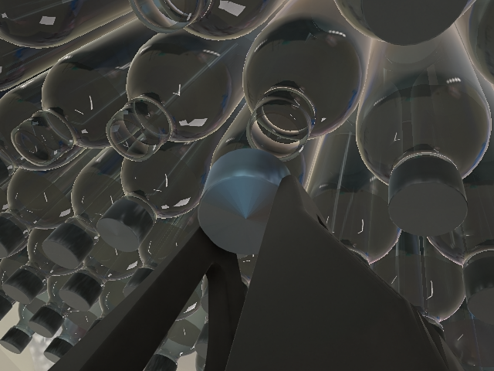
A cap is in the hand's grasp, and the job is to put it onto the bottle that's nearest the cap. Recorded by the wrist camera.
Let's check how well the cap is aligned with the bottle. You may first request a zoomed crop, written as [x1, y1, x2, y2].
[170, 30, 380, 240]
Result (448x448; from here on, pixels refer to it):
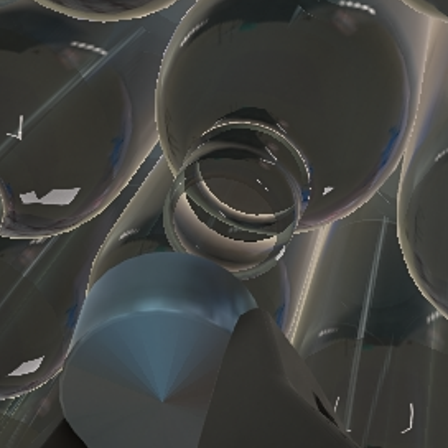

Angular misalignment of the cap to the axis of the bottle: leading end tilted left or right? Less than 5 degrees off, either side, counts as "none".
left

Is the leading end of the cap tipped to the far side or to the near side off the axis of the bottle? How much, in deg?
far side, 12 degrees

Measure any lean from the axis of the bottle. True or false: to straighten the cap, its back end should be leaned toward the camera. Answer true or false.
false

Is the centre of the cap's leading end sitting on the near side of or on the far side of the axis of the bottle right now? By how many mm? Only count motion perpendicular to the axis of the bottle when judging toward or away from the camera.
near side, 2.3 mm

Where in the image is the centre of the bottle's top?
[224, 226]

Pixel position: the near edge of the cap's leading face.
[203, 257]

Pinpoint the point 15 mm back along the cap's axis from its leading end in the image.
[163, 393]

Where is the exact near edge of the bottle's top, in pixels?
[249, 173]

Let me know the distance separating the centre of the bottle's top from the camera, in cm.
14.9 cm

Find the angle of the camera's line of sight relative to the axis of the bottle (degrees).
34 degrees

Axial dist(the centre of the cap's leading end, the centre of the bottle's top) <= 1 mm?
no

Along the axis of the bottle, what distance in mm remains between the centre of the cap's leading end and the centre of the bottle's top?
36.3 mm

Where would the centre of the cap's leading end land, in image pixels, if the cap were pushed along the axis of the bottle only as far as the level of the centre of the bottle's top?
[227, 216]
